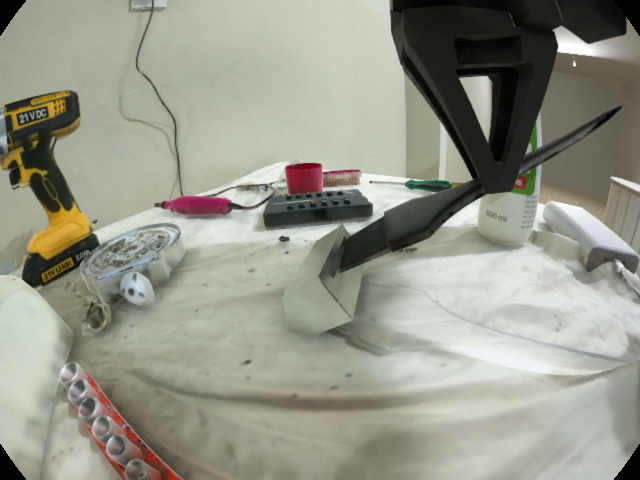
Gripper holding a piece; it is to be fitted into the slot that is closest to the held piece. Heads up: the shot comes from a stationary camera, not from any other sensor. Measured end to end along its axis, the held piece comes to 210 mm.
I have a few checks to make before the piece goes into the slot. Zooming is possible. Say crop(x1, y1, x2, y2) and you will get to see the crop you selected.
crop(290, 20, 580, 310)
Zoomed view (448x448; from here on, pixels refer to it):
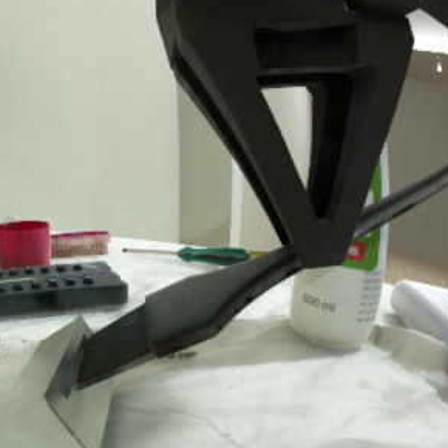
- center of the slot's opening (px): [77, 363]
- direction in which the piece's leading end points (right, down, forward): [-0.83, 0.42, 0.37]
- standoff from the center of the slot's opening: 0.002 m
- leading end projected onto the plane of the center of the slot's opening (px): [77, 363]

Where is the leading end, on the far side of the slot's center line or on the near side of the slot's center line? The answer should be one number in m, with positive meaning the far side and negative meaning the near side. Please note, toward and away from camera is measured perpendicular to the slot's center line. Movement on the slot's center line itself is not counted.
0.000

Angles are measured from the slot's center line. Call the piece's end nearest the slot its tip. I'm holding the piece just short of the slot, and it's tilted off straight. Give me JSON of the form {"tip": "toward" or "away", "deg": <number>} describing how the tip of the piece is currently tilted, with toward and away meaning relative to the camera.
{"tip": "toward", "deg": 5}

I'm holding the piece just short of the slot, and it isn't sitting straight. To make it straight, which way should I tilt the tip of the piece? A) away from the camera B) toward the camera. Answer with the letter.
A

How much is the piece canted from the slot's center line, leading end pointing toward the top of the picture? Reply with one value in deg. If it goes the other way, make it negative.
+4

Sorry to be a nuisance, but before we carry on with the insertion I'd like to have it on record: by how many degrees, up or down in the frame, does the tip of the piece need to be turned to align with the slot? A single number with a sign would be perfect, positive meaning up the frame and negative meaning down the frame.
-4°
